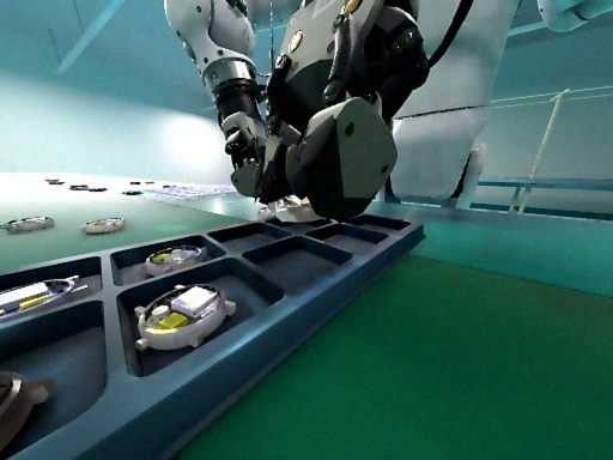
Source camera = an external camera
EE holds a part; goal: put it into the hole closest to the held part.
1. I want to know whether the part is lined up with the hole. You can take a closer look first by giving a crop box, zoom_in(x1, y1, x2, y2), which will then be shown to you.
zoom_in(140, 170, 410, 440)
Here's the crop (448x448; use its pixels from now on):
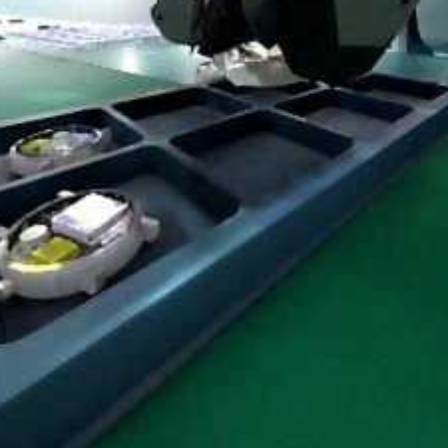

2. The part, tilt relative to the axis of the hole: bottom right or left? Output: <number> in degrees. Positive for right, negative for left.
7

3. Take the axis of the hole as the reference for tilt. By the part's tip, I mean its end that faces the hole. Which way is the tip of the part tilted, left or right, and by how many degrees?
Right, 7 degrees

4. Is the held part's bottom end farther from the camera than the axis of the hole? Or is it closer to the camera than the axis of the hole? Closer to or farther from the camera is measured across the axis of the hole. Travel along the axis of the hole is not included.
closer

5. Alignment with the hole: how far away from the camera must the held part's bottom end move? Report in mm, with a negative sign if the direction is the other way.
9.5

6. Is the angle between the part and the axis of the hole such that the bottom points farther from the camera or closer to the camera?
farther

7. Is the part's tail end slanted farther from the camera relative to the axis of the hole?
no
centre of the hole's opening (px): [262, 140]
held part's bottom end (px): [275, 71]
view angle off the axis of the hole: 65°
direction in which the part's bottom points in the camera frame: [0.10, 0.92, 0.39]
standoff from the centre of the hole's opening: 33.8 mm
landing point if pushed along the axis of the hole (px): [274, 150]
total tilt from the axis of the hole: 9°
